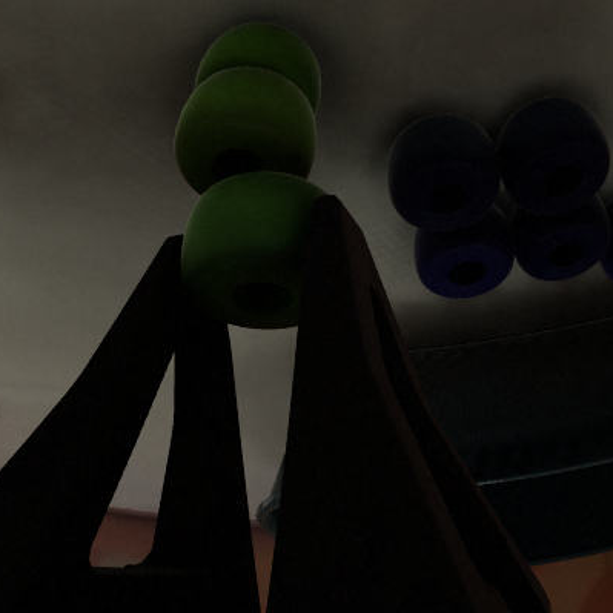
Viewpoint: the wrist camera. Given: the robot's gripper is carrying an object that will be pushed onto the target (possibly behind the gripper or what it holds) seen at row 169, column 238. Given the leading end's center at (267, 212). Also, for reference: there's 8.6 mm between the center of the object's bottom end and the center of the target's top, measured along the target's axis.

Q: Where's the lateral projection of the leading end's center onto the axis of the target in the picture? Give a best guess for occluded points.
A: (230, 200)

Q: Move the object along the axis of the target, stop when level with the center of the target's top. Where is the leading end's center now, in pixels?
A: (273, 181)

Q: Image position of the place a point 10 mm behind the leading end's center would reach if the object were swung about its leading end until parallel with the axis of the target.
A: (259, 253)

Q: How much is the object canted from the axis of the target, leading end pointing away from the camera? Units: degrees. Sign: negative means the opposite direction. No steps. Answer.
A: -5

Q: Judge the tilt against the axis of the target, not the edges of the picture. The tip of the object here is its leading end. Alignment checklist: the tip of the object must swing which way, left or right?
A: right

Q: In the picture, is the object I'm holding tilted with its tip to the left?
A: Yes
